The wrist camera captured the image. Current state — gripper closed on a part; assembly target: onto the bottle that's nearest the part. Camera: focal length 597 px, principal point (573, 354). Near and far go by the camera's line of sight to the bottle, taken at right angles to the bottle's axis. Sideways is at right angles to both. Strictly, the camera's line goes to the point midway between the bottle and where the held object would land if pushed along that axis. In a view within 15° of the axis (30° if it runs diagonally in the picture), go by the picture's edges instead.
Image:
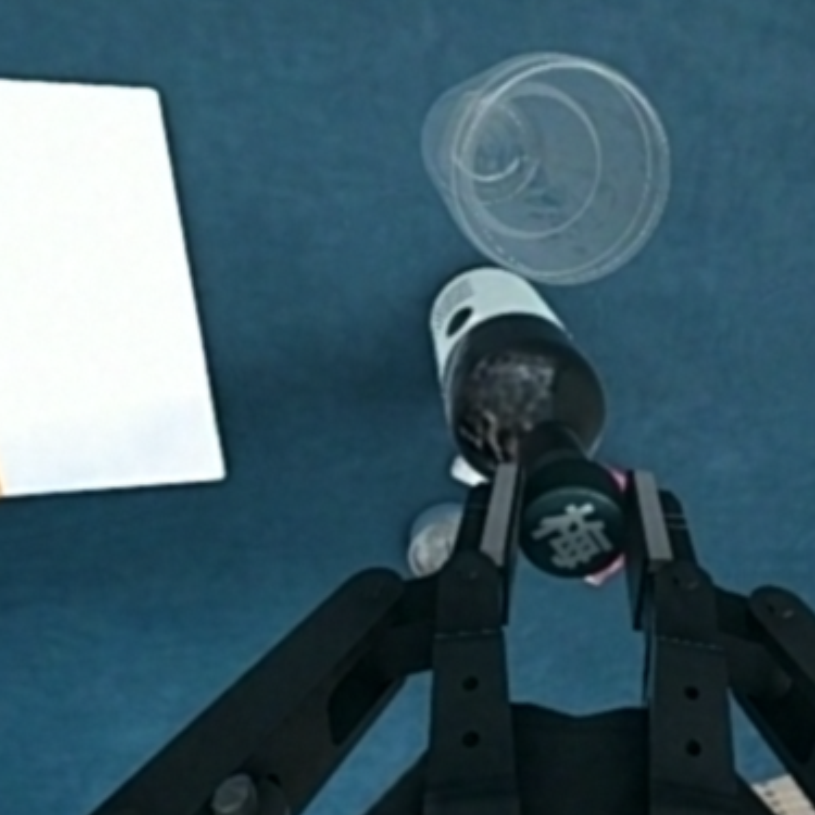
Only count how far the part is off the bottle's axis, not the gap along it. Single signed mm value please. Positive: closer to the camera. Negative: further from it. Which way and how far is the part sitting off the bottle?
11

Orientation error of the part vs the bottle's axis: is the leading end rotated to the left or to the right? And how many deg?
14° right

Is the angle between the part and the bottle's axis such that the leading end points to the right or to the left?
Right

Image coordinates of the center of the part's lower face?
(572, 502)

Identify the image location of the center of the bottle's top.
(559, 480)

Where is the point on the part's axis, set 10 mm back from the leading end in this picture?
(572, 524)

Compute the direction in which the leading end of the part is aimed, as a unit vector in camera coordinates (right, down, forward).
[-0.01, -0.36, 0.93]

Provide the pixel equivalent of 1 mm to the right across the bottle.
3.0

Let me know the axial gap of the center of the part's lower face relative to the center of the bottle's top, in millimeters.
28

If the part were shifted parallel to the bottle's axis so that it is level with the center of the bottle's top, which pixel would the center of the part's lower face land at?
(549, 452)
